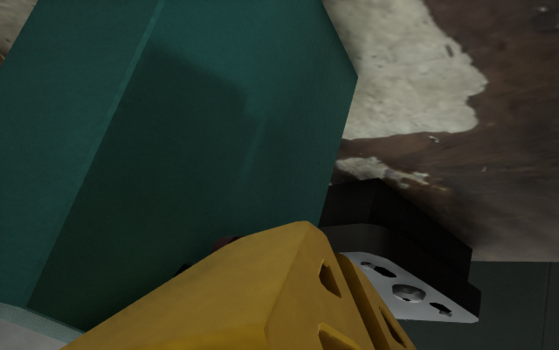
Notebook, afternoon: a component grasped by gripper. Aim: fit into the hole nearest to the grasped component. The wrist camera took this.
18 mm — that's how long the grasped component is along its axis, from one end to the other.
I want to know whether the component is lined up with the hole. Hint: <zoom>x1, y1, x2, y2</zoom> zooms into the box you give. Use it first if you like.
<zoom>110, 150, 310, 350</zoom>
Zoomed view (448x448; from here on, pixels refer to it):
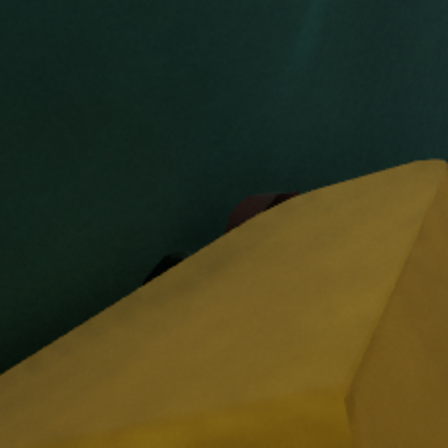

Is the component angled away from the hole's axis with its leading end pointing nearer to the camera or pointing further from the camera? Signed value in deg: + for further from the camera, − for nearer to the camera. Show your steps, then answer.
If it were straight, the component would be seen about 57° from end-on
It's seen about 48° from end-on
Its back end leans 57 - 48 = 9° nearer to the camera, so its leading end points further from the camera
Final answer: +9

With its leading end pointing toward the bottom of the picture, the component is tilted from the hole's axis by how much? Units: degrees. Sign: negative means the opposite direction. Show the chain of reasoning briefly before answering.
Leading end at (261, 250)
10 mm back along its center line: (371, 247)
If it were straight, that would be at (382, 269)
The difference has a component of 19.0 px toward the top of the picture
At about 14.77 px/mm, that's 19.0 / 14.77 = 1.3 mm
Its back end leans asin(1.3 / 10) = 7° that way, so its leading end points toward the bottom of the picture
Final answer: +7

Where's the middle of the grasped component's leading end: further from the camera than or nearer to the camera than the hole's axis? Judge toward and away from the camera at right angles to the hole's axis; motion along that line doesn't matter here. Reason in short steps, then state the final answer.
Leading end at (261, 250), hole at (174, 319)
Gap along the axis ≈ 5.9 mm
Pushed straight in, it lands at (195, 240)
Its miss has a component of 6.2 px further from the camera
Scale that way ≈ 7.96 px/mm
Offset = 6.2 / 7.96 = 0.8 mm
Final answer: further

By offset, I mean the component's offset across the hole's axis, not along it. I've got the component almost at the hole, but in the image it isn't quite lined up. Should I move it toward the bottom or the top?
bottom

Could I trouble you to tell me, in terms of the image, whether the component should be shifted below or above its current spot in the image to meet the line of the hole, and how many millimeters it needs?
Below, 5.9 mm
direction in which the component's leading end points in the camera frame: [-0.80, 0.11, 0.59]
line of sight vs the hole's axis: 54 degrees
